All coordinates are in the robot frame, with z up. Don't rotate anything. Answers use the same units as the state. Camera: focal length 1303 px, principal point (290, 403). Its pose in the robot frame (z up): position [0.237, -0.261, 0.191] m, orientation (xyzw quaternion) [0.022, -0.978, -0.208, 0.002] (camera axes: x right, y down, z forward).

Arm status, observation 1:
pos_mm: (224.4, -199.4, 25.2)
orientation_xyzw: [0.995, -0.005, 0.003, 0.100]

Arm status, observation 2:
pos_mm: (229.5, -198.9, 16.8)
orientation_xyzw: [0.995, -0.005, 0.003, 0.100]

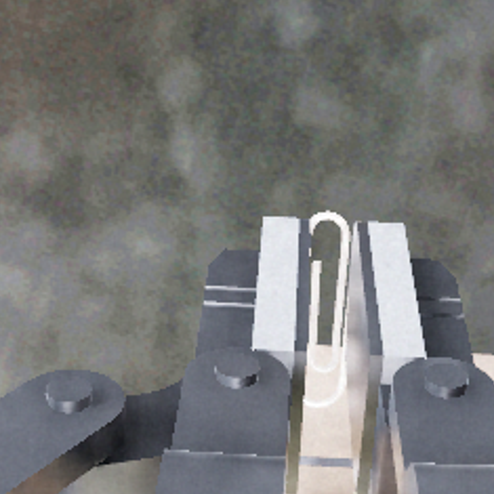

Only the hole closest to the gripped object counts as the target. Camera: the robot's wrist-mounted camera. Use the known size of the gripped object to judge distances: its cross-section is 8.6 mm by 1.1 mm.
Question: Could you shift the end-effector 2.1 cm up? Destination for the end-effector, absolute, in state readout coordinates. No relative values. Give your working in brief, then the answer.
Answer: Now at (229.5, -198.9, 16.8)
Move by (0.0, 0.0, 21.0)
x: 229.5 + 0.0 = 229.5
y: -198.9 + 0.0 = -198.9
z: 16.8 + 21.0 = 37.8
So: (229.5, -198.9, 37.8)
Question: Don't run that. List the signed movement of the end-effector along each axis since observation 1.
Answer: (5.1, 0.5, -8.4)
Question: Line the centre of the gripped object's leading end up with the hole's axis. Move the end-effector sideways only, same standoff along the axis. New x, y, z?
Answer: (227.6, -198.9, 16.9)
